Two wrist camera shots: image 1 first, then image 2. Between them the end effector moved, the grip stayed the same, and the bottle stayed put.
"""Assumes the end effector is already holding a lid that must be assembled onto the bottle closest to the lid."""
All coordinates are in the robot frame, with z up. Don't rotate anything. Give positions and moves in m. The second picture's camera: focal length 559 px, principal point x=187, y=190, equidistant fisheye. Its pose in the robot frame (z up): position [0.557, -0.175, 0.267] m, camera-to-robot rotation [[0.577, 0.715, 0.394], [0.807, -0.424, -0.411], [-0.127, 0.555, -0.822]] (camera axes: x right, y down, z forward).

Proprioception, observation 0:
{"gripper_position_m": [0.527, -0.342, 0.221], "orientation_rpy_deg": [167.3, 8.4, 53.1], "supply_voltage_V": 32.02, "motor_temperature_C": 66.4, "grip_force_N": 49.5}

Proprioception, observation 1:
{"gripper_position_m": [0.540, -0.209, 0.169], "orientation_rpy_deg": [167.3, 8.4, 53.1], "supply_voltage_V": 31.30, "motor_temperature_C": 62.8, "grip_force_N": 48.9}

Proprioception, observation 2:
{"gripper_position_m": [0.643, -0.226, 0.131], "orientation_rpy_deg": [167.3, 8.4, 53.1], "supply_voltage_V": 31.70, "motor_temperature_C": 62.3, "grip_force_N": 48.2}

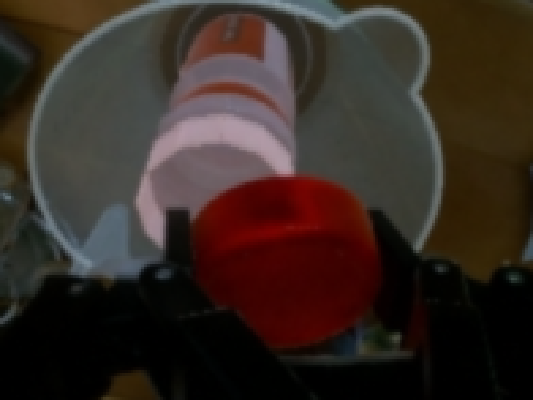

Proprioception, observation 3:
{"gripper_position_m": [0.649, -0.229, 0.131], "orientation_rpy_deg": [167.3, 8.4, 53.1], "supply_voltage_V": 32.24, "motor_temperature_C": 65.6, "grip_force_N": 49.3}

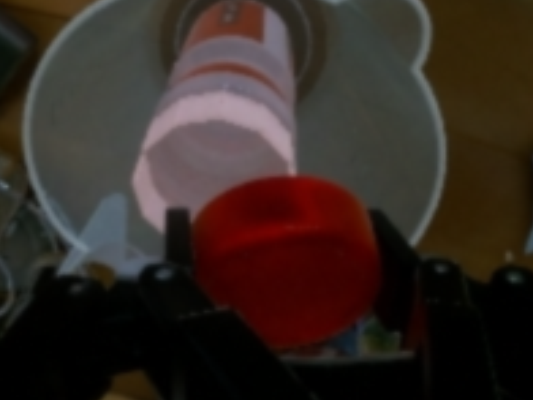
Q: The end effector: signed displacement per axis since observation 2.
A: [0.006, -0.003, 0.000]
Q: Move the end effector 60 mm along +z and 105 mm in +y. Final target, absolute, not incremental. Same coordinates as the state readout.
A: [0.649, -0.124, 0.191]
